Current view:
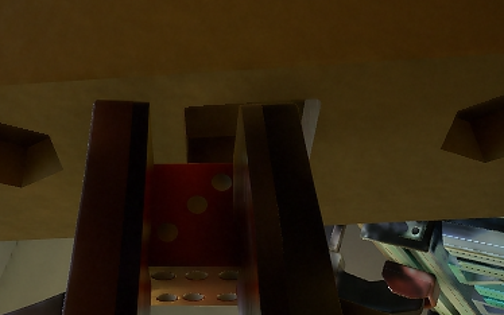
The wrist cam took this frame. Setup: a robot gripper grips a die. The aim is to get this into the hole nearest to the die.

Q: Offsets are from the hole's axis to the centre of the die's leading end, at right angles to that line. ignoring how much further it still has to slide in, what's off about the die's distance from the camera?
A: it's too close

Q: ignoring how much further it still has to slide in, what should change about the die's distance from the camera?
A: make it farther

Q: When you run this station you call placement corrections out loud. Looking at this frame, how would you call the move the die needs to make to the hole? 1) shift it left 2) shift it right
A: 2

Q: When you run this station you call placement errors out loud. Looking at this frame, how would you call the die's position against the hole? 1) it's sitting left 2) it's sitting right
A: 1

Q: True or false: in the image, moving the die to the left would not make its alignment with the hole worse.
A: False

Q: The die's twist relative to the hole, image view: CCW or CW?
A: CW

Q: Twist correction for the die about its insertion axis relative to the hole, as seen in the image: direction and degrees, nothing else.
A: counterclockwise 2°

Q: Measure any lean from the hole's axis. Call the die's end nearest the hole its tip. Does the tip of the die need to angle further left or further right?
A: Further left

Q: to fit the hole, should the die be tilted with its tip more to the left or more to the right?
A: left
